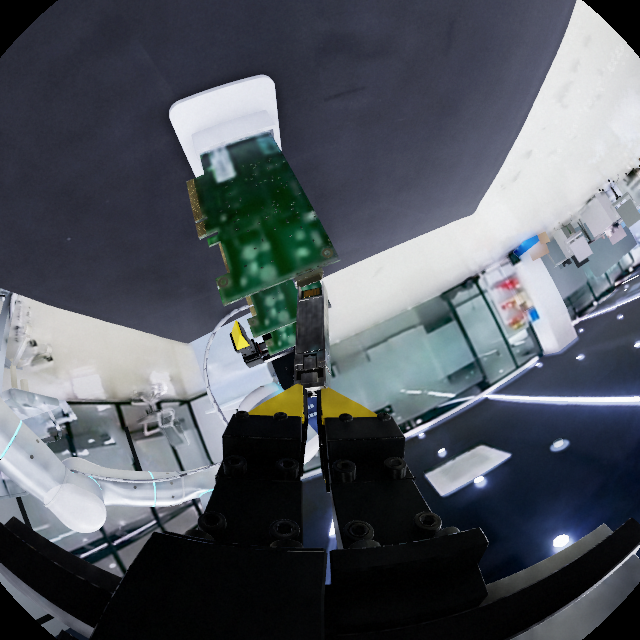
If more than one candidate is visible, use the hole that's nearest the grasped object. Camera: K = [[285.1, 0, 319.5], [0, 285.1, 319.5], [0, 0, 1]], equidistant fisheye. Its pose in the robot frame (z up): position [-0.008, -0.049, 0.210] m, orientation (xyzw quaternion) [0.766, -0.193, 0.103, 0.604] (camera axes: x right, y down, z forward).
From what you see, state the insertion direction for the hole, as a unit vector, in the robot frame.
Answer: [0.00, 0.00, -1.00]
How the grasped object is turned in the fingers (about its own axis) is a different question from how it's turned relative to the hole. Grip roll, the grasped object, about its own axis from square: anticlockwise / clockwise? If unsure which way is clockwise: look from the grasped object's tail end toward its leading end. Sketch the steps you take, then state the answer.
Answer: Across its leading end, its midline runs from (300, 290) to (325, 285)
Square in the fingers, that would run from (299, 287) to (326, 288)
So it's rolled about 19° anticlockwise
=> anticlockwise
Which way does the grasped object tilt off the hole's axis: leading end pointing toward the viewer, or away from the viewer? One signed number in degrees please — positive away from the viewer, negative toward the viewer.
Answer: +24
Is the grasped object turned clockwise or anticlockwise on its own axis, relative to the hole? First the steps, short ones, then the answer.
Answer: Across its leading end, its midline runs from (300, 290) to (325, 285)
Matched to the hole, that would run from (299, 288) to (326, 287)
So it's rolled about 12° anticlockwise
=> anticlockwise
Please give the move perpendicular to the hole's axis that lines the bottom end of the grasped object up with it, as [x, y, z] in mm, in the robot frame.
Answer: [0.1, 0.5, 0.0]
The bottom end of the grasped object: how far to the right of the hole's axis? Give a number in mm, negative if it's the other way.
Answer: -0.1
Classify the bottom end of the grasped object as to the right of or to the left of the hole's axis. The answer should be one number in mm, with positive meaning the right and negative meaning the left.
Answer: -0.1
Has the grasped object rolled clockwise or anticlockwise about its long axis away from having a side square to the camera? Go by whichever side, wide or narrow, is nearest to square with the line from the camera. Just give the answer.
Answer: anticlockwise
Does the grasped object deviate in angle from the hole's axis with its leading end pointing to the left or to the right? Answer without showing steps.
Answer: right
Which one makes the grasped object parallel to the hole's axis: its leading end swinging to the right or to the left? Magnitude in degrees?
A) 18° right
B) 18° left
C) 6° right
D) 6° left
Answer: B
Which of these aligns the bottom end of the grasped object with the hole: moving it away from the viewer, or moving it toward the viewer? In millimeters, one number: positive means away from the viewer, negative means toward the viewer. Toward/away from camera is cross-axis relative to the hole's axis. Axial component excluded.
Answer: -0.5
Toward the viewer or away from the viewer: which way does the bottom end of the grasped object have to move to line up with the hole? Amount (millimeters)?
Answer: 0.5 mm toward
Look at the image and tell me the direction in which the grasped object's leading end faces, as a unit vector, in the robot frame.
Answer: [0.29, -0.40, -0.87]
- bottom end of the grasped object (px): (312, 287)
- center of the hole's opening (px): (309, 280)
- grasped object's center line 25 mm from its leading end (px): (312, 328)
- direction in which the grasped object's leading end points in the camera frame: [-0.01, -0.81, 0.58]
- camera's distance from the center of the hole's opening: 14.8 cm
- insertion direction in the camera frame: [-0.39, -0.89, 0.25]
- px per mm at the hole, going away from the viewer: 0.7
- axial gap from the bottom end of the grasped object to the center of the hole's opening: 4.3 mm
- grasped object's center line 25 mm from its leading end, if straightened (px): (332, 331)
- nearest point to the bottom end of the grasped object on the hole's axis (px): (312, 287)
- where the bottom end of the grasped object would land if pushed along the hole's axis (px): (309, 280)
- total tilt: 30°
